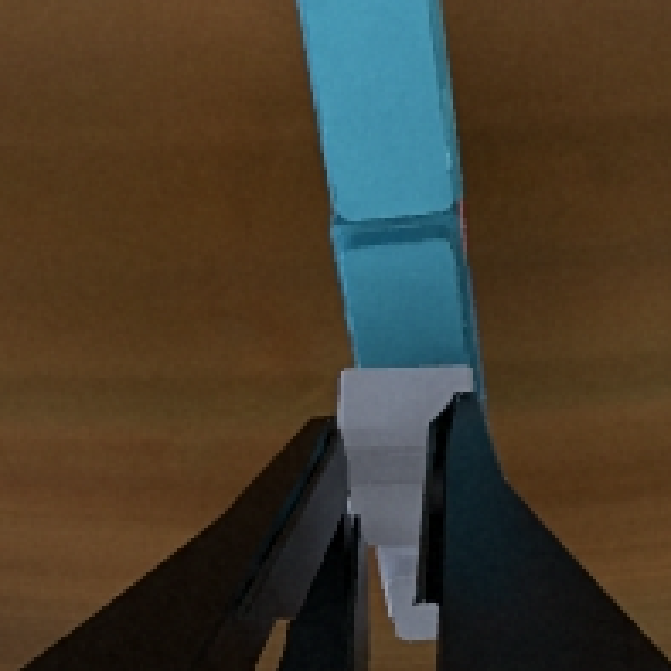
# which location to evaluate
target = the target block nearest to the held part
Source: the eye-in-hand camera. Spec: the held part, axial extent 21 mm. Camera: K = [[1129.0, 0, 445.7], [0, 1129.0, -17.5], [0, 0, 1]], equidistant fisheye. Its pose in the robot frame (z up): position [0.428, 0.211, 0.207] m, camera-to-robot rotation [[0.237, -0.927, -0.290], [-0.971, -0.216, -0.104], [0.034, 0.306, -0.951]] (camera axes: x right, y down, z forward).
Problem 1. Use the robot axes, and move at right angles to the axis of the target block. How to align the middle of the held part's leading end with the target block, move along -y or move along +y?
+y
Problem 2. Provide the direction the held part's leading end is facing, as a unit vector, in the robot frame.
[0.21, 0.04, -0.98]
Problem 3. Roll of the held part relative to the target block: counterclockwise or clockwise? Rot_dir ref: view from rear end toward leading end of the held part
Clockwise
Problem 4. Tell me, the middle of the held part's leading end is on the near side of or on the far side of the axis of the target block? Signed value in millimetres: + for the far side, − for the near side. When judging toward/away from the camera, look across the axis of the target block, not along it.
7.9
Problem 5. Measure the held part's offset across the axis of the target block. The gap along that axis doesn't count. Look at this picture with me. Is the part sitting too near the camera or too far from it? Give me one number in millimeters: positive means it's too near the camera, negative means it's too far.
-7.9 mm
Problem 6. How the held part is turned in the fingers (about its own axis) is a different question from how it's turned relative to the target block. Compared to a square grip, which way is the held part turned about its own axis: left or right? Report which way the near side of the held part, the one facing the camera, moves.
Right
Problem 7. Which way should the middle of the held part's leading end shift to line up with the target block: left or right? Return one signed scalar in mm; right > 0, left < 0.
0.2
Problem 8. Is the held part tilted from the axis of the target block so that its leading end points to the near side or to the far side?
Near side
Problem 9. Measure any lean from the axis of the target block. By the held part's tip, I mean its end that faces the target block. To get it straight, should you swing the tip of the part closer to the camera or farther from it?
farther
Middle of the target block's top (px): [410, 343]
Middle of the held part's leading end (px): [409, 406]
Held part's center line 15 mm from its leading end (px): [410, 484]
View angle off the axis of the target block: 36°
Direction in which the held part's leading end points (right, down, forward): [-0.02, -0.50, 0.86]
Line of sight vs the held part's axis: 52°
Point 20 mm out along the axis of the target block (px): [411, 424]
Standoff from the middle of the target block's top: 6.3 mm
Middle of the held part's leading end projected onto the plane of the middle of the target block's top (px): [409, 382]
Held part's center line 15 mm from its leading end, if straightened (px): [410, 470]
